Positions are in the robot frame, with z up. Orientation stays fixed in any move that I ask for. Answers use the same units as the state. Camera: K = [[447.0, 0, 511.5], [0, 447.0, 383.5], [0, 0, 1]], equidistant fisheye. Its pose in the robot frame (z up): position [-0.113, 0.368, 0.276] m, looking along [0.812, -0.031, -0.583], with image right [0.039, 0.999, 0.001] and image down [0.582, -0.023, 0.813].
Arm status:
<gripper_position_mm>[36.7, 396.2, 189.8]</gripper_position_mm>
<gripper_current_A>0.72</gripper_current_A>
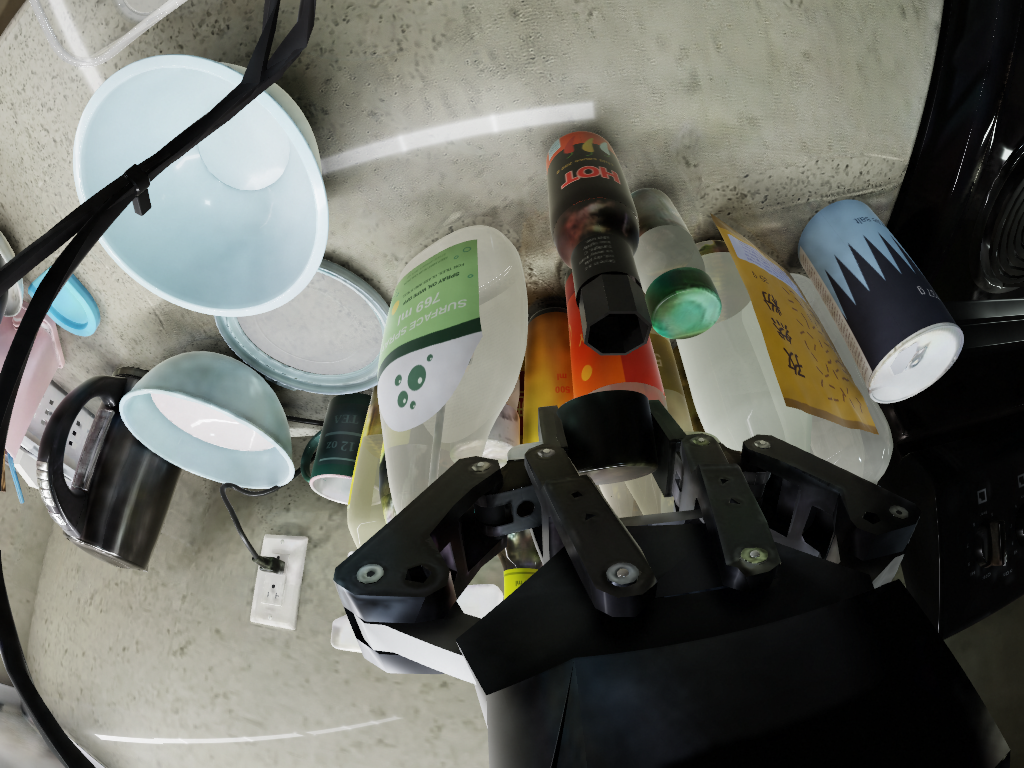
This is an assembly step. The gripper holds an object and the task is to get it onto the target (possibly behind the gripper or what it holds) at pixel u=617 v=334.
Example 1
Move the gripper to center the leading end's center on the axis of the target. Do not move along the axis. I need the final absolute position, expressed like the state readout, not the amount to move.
[34.7, 406.5, 189.8]
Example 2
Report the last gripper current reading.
0.72 A
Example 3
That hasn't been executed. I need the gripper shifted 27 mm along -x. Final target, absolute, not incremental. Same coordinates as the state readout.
[9.7, 396.2, 189.8]
